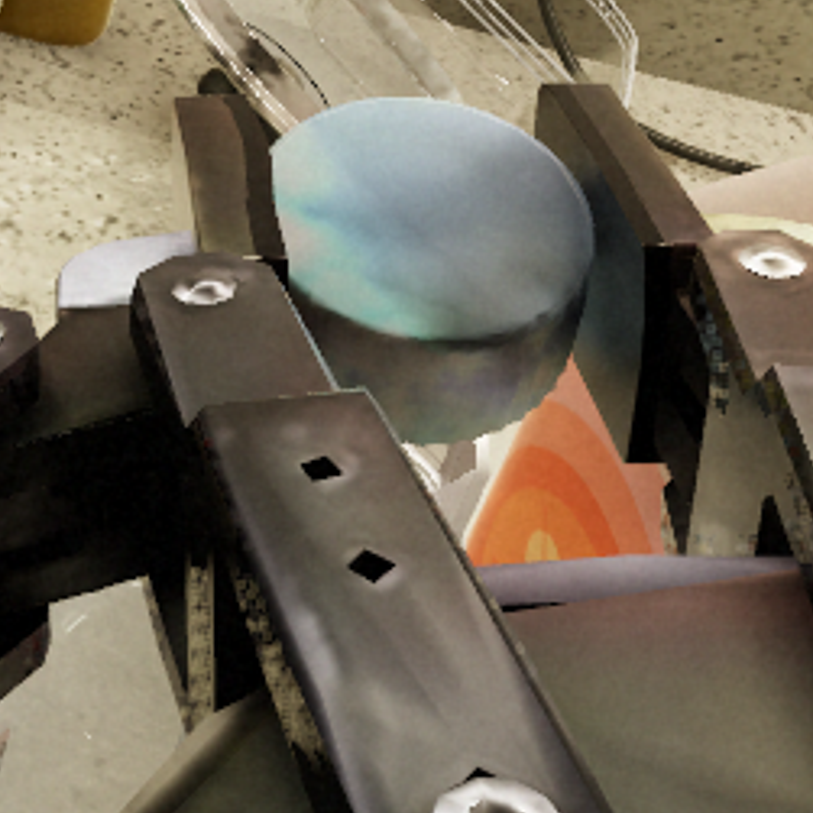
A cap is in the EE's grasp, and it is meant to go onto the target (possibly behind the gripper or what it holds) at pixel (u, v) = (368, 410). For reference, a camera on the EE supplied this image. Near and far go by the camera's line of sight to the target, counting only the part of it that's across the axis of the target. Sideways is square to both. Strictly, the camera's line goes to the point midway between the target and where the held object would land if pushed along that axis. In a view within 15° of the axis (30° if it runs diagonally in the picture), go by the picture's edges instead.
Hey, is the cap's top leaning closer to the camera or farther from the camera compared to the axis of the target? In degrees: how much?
closer, 12.9°
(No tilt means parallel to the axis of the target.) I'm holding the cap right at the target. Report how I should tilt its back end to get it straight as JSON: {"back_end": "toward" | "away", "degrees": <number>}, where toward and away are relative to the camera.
{"back_end": "away", "degrees": 12.9}
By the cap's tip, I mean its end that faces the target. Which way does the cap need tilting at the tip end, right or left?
Left
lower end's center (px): (404, 309)
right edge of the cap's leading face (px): (569, 361)
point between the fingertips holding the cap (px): (381, 178)
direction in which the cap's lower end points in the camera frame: [-0.01, 0.74, 0.67]
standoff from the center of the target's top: 13.4 mm
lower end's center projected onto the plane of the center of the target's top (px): (365, 407)
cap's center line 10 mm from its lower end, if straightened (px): (435, 230)
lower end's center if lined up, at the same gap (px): (406, 312)
